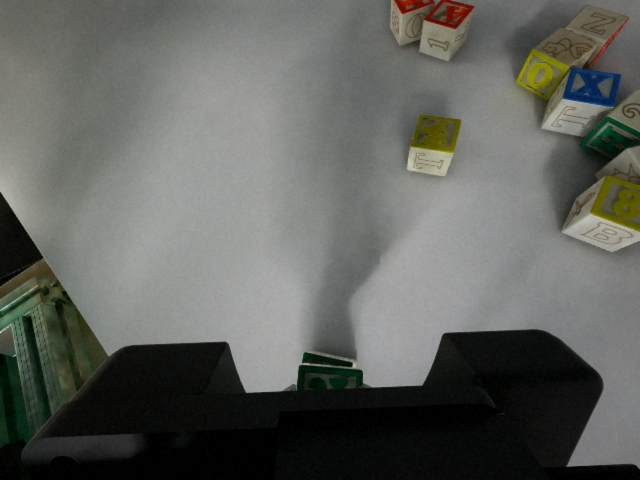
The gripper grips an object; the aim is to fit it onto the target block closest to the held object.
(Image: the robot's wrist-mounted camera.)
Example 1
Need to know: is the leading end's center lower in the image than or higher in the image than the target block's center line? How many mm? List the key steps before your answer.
Leading end at (326, 395), target block at (323, 384)
Gap along the axis ≈ 5.2 mm
Pushed straight on, it lands at (328, 393)
Its miss has a component of 9.0 px down in the image
Scale that way ≈ 1.99 px/mm
Offset = 9.0 / 1.99 = 4.5 mm
Answer: 4.5 mm lower
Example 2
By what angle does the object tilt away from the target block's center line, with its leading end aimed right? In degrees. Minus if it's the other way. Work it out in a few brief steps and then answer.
Leading end at (326, 395)
10 mm back along its center line: (327, 397)
If it were straight, that would be at (323, 398)
The difference has a component of 3.7 px right
At about 1.94 px/mm, that's 3.7 / 1.94 = 1.9 mm
Its tail end leans asin(1.9 / 10) = 11° that way, so its leading end points left
Answer: -11
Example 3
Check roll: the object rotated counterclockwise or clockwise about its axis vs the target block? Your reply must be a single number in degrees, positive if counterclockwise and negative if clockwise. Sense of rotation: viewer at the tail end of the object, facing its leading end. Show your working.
Across its leading end, its midline runs from (299, 392) to (354, 397)
Matched to the target block, that would run from (299, 389) to (354, 401)
So it's rolled about 6° counterclockwise
Answer: 6
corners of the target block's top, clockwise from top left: (303, 351), (353, 362), (345, 421), (292, 407)
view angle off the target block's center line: 12°
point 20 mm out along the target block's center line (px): (316, 389)
